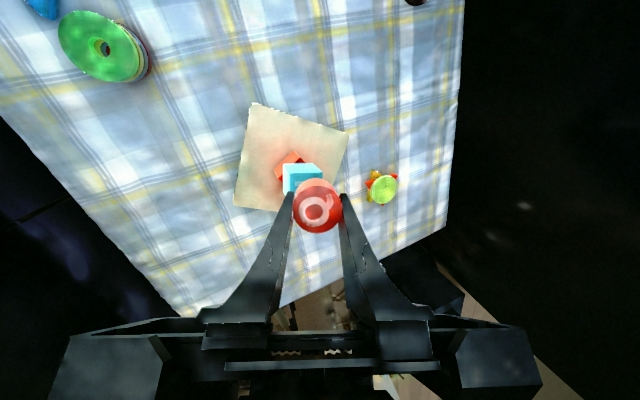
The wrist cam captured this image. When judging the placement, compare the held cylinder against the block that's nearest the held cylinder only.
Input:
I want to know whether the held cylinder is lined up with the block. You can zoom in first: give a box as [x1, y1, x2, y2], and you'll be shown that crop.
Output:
[250, 130, 350, 230]
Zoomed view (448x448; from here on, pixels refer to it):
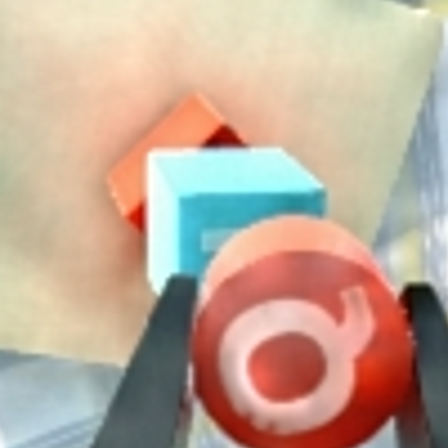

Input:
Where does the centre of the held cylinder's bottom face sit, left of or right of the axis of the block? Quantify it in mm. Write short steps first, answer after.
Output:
Leading end at (293, 307), block at (251, 265)
Gap along the axis ≈ 26.9 mm
Pushed straight on, it lands at (250, 250)
Its miss has a component of 0.9 px left
Scale that way ≈ 5.15 px/mm
Offset = 0.9 / 5.15 = 0.2 mm
So: Left, 0.2 mm

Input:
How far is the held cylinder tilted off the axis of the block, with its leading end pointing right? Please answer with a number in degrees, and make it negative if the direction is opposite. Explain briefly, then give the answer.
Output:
Leading end at (293, 307)
20 mm back along its center line: (299, 343)
If it were straight, that would be at (334, 362)
The difference has a component of 33.1 px left
At about 6.63 px/mm, that's 33.1 / 6.63 = 5.0 mm
Its tail end leans asin(5.0 / 20) = 14° that way, so its leading end points right
So: 14

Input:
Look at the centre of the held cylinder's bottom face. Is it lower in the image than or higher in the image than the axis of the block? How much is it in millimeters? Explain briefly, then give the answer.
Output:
Leading end at (293, 307), block at (251, 265)
Gap along the axis ≈ 26.9 mm
Pushed straight on, it lands at (250, 250)
Its miss has a component of 15.1 px up in the image
Scale that way ≈ 4.92 px/mm
Offset = 15.1 / 4.92 = 3.1 mm
So: Higher, 3.1 mm

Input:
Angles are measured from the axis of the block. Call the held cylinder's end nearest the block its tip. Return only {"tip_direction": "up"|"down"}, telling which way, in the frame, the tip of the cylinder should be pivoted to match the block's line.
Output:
{"tip_direction": "up"}
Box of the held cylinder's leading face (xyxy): [200, 216, 385, 394]
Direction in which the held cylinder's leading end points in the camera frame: [-0.07, -0.26, 0.96]
